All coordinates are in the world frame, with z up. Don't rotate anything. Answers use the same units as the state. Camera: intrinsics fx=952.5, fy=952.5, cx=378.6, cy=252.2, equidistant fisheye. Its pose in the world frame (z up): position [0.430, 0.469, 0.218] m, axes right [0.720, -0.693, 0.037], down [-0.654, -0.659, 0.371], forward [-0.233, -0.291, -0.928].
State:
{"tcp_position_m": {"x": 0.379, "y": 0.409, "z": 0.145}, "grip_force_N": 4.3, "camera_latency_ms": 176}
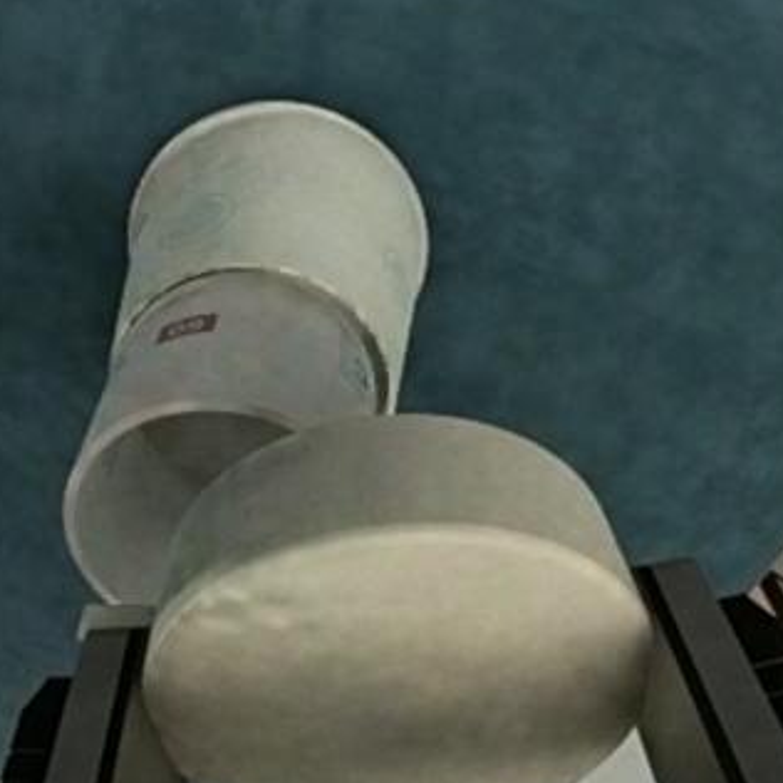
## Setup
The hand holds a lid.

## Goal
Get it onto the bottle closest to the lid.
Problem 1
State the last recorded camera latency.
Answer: 176 ms

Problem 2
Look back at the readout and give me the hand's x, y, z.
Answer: {"x": 0.379, "y": 0.409, "z": 0.145}
